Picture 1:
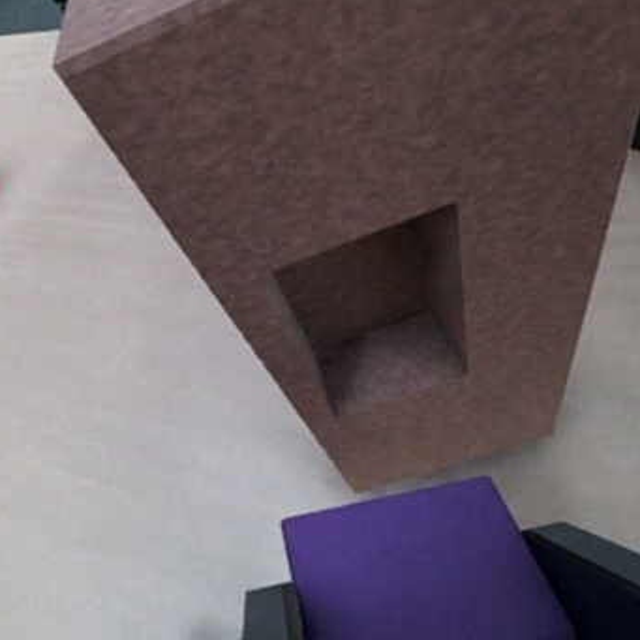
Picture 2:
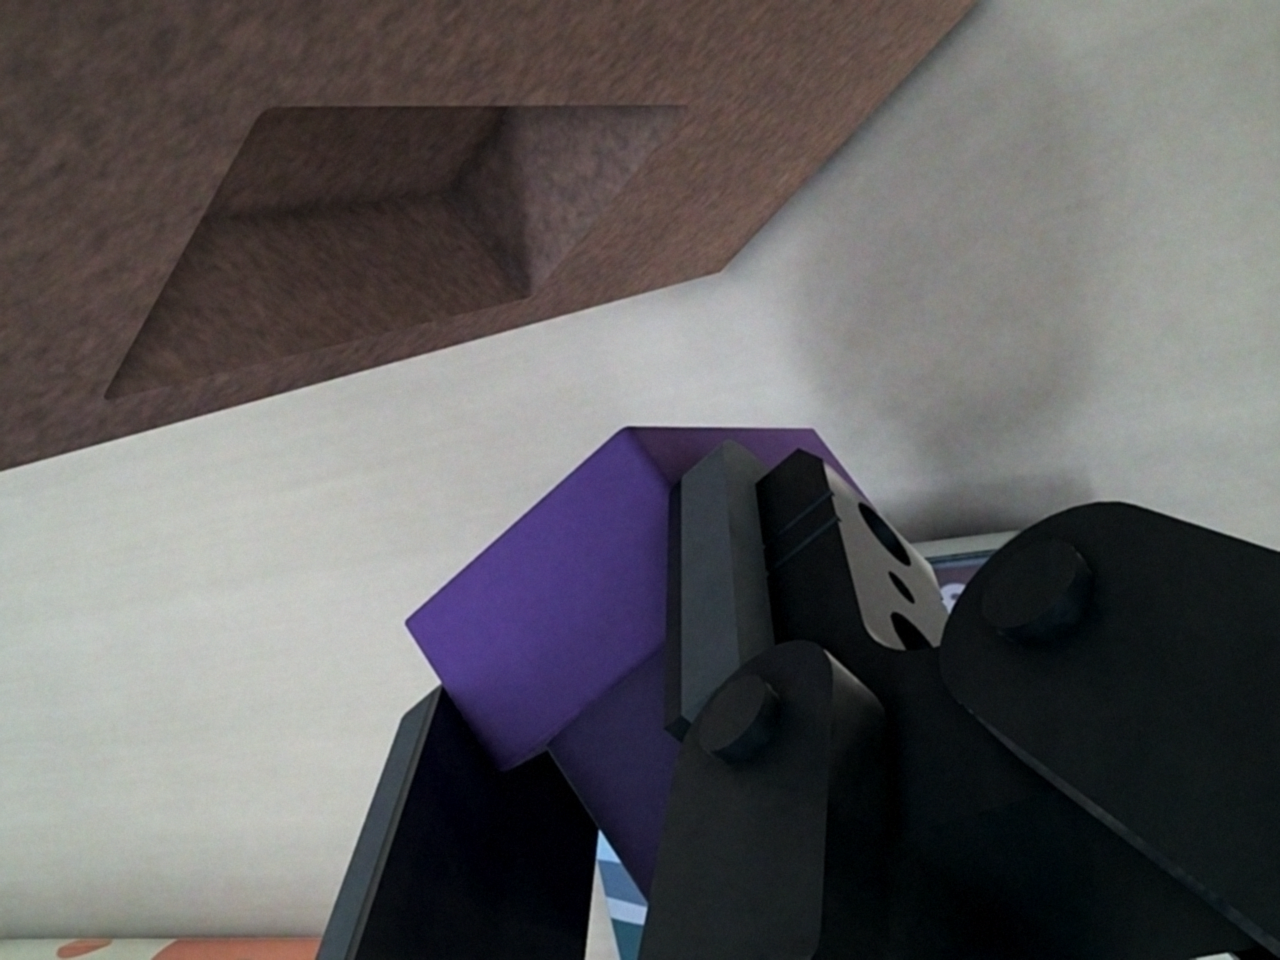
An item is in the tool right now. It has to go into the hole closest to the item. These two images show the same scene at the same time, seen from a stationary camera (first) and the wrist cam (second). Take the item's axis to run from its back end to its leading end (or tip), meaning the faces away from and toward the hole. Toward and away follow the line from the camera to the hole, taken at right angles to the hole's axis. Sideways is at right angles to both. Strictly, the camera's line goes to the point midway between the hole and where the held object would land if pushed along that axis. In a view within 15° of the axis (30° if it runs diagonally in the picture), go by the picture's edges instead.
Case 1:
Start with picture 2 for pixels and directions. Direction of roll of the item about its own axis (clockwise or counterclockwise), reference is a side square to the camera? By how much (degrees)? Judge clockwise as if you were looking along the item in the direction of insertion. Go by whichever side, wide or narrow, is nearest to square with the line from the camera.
22.0 deg counterclockwise
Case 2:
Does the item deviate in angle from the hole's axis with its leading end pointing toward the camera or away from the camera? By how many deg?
6.0 deg away
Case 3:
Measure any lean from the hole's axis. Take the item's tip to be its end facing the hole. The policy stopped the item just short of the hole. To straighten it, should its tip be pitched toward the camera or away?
Its tip should be pitched toward the camera.
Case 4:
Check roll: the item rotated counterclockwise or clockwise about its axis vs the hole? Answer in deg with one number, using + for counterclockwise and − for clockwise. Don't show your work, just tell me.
-13.5
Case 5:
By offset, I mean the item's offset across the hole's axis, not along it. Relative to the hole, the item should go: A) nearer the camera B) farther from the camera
A
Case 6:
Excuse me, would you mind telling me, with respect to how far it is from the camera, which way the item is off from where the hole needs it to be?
Too far from the camera
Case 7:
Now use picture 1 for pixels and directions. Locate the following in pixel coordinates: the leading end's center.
(378, 570)
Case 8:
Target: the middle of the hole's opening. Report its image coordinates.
(382, 335)
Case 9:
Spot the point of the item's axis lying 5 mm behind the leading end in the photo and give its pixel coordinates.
(389, 605)
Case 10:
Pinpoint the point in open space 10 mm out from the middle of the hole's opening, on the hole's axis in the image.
(404, 382)
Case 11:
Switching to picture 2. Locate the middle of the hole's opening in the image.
(439, 231)
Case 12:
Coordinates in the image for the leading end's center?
(640, 509)
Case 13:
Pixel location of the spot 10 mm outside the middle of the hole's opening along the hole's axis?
(500, 307)
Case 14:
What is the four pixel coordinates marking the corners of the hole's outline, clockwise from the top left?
(263, 106), (690, 104), (531, 297), (99, 402)
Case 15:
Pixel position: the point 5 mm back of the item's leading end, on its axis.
(664, 542)
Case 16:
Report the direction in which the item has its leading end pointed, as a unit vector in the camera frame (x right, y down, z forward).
[-0.57, -0.79, 0.23]
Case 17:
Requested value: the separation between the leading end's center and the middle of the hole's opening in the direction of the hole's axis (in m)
0.031
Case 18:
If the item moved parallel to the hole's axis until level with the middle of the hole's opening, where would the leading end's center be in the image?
(482, 312)
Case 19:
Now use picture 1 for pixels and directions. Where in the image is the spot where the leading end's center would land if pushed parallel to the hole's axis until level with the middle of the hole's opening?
(324, 403)
